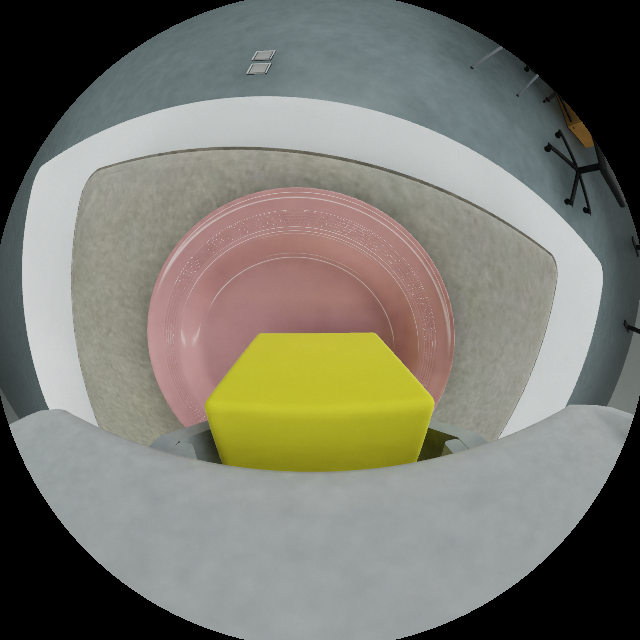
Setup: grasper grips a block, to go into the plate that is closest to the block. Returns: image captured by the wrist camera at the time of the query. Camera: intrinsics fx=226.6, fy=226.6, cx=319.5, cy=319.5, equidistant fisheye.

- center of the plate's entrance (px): (291, 372)
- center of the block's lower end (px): (317, 386)
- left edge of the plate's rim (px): (150, 347)
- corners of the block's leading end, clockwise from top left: (257, 332), (375, 331), (366, 427), (268, 428)
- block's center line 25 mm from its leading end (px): (318, 414)
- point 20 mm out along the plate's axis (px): (287, 390)
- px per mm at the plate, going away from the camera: 1.6
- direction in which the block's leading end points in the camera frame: [-0.03, -0.22, 0.97]
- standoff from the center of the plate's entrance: 9.5 mm
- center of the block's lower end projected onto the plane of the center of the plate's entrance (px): (317, 378)
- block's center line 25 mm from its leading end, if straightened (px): (317, 415)

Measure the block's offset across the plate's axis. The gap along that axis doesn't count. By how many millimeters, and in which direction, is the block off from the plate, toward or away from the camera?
2.1 mm away from the camera

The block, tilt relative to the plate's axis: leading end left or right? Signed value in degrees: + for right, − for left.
-1

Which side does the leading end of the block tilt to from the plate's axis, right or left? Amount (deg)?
1° left

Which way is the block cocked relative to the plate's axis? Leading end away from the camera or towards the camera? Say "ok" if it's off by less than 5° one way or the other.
ok
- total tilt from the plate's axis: 1°
